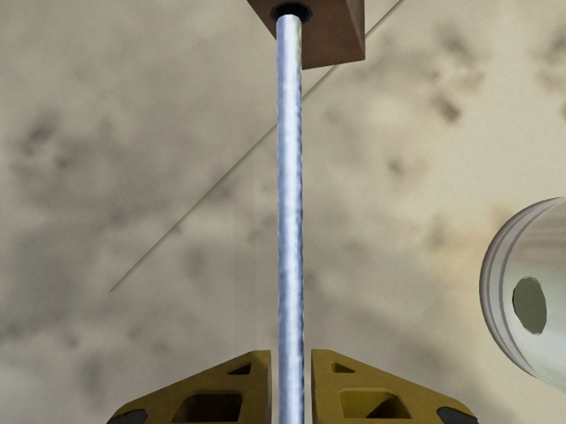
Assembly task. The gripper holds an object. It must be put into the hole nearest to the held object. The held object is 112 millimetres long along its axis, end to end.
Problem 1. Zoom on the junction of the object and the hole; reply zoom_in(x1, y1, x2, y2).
zoom_in(210, 0, 400, 190)
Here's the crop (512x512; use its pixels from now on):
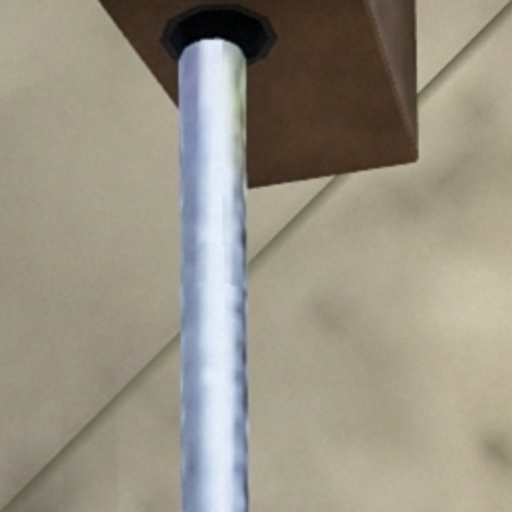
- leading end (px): (211, 54)
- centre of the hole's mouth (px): (218, 39)
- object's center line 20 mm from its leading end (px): (213, 266)
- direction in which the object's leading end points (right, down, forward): [-0.01, -1.00, 0.04]
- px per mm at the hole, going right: 10.5
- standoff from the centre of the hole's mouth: 2 mm
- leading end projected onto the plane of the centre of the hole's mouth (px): (211, 29)
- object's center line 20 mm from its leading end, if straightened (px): (212, 263)

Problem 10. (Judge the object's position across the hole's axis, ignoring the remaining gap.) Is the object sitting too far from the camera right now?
No

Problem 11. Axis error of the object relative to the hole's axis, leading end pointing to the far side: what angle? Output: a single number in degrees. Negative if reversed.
-2

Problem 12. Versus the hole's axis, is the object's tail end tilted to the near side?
no
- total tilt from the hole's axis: 2 degrees
